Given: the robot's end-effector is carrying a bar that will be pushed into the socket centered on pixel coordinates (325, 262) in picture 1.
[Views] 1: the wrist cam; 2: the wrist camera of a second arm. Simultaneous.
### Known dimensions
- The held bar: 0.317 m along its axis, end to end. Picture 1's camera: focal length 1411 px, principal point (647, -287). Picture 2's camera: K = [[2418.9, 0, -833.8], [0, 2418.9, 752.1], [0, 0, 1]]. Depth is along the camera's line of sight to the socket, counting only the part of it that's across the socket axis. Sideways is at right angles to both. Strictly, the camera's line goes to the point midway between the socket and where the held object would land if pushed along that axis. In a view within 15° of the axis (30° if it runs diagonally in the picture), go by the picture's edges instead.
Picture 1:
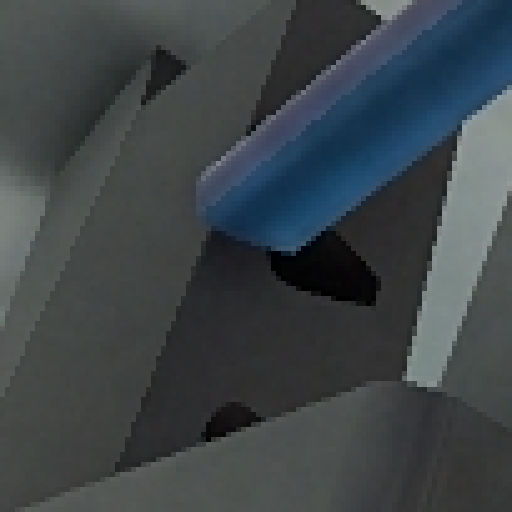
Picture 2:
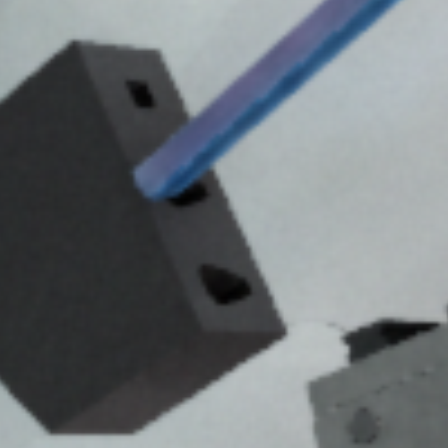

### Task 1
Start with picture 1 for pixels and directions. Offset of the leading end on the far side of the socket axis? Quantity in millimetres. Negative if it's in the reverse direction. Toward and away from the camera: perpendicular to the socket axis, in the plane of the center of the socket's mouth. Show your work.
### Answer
Picture 1: leading end at (247, 214), socket at (325, 262)
Picture 2: leading end at (157, 185), socket at (182, 188)
Let g be the gap along the axis, d the offset away from picture 1's camera, and s the offset downward in picture 1
s ≈ -9.1 mm
In picture 1 it looks -4.5 mm out along the axis: 0.67 g + 0.74 d + 0.03 s = -4.5
In picture 2 it looks -3.4 mm out along the axis: 0.88 g + 0.4 d + 0.26 s = -3.4
Solving: g = 2.4 mm, d = -7.9 mm
Answer: -7.9
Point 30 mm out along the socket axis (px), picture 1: (500, 145)
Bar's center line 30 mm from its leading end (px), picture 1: (431, 67)
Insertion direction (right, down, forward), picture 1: [-0.70, 0.57, 0.44]
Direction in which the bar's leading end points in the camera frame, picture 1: [-0.71, 0.61, 0.35]
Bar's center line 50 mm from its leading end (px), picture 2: (354, 11)
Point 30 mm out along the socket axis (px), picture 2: (301, 100)
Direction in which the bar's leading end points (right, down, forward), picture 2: [-0.43, 0.48, 0.77]
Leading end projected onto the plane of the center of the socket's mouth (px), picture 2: (148, 192)
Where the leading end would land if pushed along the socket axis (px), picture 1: (235, 223)
